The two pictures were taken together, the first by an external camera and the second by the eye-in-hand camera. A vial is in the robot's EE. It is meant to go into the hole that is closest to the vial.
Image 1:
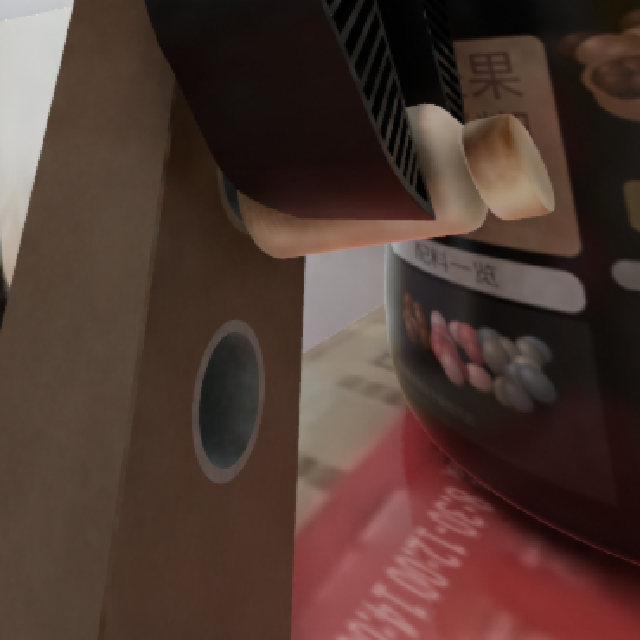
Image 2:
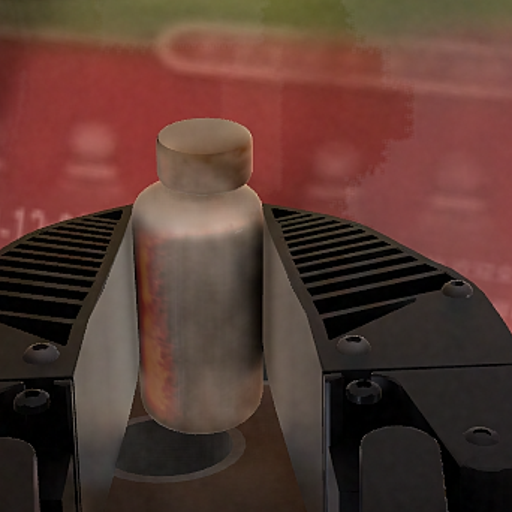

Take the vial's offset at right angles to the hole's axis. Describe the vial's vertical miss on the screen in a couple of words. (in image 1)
Too far down

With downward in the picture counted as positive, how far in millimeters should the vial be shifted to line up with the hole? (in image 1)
-6.7 mm

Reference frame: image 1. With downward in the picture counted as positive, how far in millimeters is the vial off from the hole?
+6.7 mm

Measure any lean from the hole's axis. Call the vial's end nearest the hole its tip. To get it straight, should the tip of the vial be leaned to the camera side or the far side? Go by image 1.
Lean it 4° to the camera side.

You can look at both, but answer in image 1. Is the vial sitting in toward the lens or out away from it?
in

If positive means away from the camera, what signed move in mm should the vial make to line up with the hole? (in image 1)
+4.0 mm

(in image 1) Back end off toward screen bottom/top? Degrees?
Toward screen top, 14°
